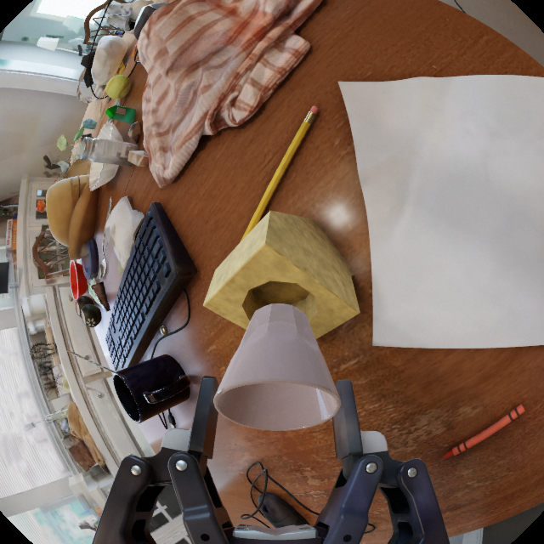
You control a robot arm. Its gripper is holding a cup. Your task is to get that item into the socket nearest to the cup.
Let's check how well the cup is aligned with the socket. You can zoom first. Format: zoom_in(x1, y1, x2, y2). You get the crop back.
zoom_in(180, 260, 400, 480)
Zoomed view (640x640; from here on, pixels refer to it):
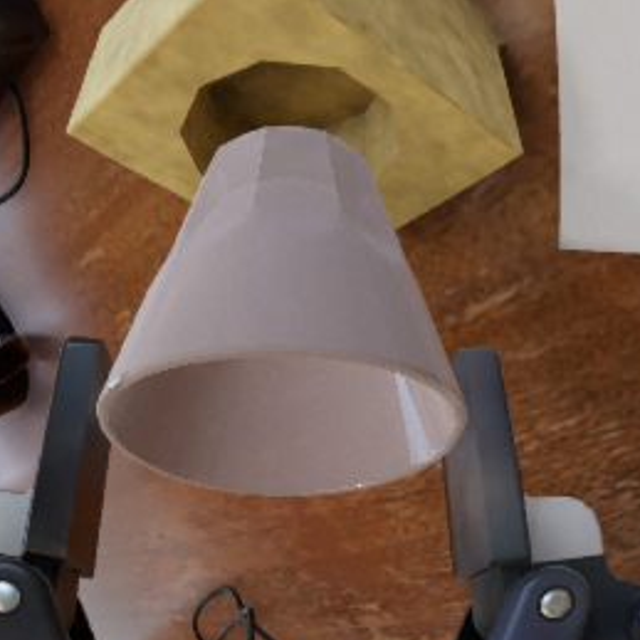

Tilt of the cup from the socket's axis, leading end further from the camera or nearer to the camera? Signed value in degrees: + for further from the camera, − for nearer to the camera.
5

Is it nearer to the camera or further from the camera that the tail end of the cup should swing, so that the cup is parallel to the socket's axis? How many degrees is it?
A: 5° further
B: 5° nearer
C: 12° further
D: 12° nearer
A

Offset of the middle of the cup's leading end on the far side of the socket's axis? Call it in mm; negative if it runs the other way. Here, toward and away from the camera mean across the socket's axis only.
2

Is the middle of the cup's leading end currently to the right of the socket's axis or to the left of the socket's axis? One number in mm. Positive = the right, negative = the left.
0

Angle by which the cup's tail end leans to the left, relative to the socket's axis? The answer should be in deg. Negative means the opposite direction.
-1
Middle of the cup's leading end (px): (287, 185)
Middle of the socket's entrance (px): (289, 141)
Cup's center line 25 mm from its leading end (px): (285, 281)
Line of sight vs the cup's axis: 47°
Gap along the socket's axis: 10 mm
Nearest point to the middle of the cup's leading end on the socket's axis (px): (287, 179)
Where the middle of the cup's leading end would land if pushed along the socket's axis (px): (289, 147)
